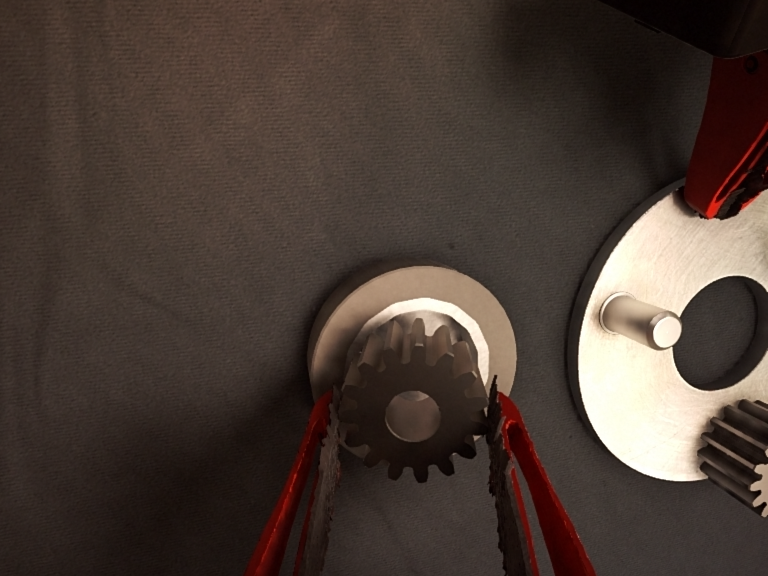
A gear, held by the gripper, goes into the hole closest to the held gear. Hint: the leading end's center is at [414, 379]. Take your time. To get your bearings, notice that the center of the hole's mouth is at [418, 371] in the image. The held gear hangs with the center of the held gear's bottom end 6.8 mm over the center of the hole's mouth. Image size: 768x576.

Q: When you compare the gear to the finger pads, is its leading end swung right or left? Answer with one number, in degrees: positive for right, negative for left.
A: 1

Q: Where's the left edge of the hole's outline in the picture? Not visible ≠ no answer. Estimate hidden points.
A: [355, 377]

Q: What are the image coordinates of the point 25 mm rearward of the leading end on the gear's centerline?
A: [412, 415]
